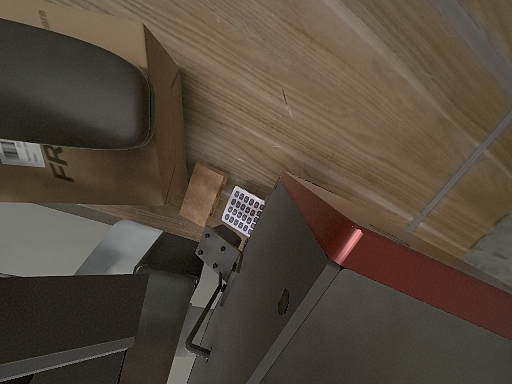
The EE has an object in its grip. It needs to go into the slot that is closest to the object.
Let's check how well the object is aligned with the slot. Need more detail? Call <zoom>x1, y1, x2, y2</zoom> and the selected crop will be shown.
<zoom>190, 150, 290, 250</zoom>
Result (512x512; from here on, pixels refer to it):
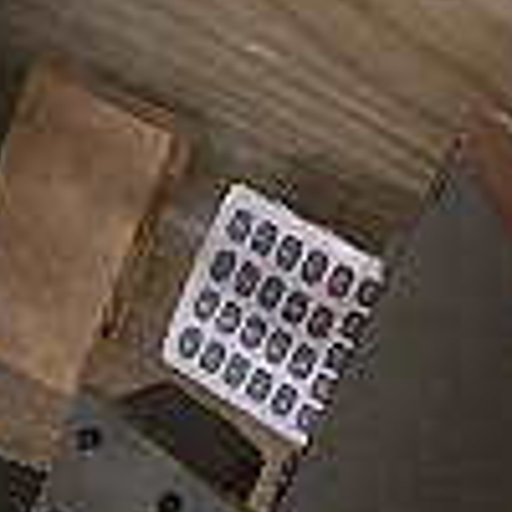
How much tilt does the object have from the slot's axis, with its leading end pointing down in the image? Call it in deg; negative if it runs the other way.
-3
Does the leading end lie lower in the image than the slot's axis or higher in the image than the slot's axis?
Higher
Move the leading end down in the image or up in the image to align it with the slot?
Down
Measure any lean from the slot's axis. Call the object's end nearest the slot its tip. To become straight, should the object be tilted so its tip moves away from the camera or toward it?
It should be tilted so its tip moves toward the camera.
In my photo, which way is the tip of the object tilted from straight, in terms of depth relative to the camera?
Away from the camera
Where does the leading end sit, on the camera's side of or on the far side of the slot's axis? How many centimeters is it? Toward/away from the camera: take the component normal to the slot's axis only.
Hard to tell from this view: probably between 3.3 cm to the camera's side and 1.0 cm to the camera's side. A closer look or another angle would help.
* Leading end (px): (196, 268)
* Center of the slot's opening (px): (136, 259)
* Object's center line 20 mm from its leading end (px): (257, 304)
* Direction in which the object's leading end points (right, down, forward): [-0.86, -0.46, 0.24]
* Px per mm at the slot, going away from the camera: 1.0
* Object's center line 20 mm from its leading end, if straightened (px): (261, 301)
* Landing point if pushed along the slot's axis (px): (131, 235)
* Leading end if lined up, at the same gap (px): (197, 290)
